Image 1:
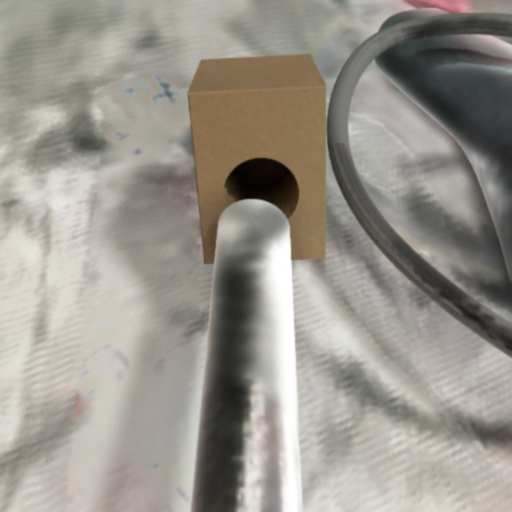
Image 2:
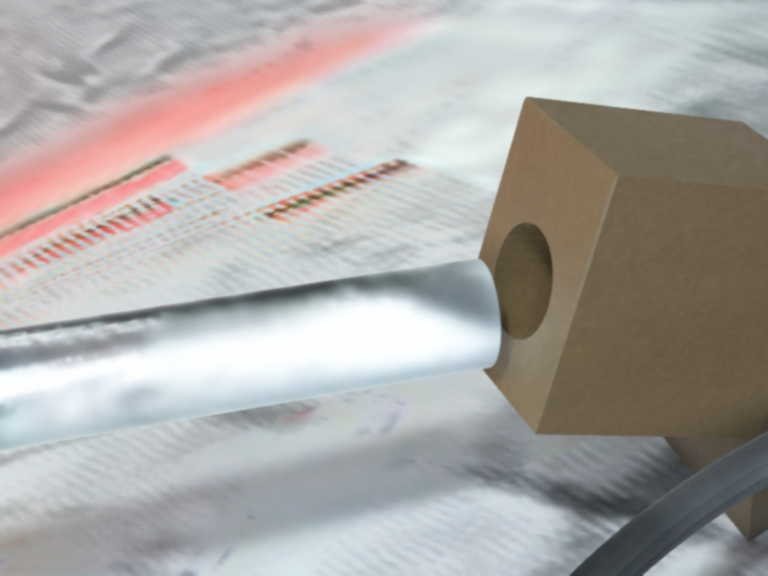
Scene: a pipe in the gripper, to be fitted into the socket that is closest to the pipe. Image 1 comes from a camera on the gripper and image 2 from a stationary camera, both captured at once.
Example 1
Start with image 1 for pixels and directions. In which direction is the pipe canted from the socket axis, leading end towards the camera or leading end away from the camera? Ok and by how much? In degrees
13.7° towards

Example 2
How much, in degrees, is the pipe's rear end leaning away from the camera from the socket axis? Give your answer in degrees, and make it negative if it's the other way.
13.7

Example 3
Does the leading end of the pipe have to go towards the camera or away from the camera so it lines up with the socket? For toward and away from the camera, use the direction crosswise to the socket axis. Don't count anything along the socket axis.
Towards

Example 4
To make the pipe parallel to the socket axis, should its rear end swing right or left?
Right

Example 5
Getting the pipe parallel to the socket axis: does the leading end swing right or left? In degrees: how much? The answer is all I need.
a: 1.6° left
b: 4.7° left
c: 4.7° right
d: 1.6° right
a

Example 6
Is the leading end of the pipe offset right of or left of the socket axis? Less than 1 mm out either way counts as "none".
Left

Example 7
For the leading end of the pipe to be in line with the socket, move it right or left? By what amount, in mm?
2.4 mm right
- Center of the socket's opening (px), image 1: (261, 194)
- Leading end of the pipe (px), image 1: (253, 226)
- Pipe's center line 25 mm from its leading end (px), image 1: (252, 284)
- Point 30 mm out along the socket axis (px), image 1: (262, 237)
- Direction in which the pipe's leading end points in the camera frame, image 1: [0.01, -0.66, 0.76]
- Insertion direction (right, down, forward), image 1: [-0.01, -0.46, 0.89]
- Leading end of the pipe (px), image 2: (487, 312)
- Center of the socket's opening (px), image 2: (522, 281)
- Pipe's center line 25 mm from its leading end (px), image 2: (367, 331)
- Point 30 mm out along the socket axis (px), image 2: (384, 272)
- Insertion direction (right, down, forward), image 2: [0.90, 0.05, 0.43]
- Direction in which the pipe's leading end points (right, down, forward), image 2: [0.94, -0.14, 0.29]
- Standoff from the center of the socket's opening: 4.1 mm
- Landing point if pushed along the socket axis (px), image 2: (505, 313)
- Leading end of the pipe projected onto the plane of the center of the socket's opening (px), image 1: (253, 221)

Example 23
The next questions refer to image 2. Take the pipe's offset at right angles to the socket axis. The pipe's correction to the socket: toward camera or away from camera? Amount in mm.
Toward camera, 6.1 mm.

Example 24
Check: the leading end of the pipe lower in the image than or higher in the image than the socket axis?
Lower
